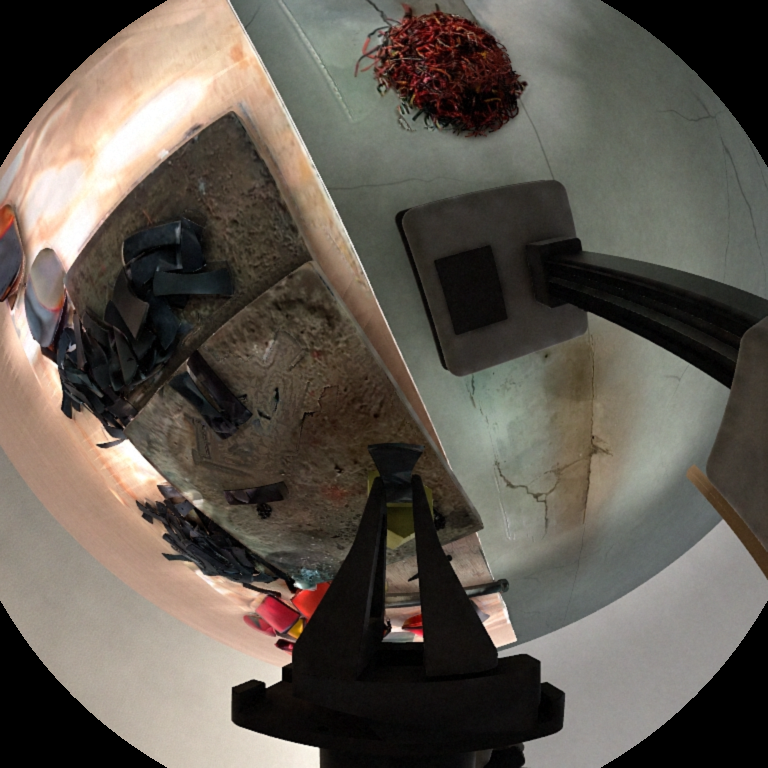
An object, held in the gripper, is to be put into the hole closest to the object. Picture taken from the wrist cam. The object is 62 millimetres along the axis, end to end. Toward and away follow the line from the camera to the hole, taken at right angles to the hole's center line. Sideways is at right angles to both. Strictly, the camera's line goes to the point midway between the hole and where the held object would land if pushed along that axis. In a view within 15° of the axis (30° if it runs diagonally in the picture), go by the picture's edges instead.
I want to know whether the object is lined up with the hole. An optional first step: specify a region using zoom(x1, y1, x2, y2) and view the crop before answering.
zoom(340, 430, 470, 560)
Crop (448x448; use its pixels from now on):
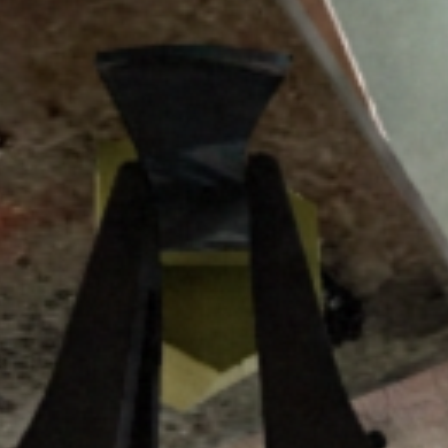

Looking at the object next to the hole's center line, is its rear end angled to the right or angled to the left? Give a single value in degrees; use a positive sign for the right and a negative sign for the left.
-11

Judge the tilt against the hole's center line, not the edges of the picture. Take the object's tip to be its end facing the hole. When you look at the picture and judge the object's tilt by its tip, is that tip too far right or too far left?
The tip is too far right.
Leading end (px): [224, 247]
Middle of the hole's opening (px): [218, 258]
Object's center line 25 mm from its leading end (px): [214, 187]
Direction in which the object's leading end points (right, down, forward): [0.11, 0.64, 0.76]
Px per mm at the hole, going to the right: 6.6
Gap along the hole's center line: 5.7 mm
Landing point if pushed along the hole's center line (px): [218, 257]
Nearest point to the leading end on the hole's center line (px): [224, 247]
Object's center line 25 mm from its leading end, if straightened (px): [257, 192]
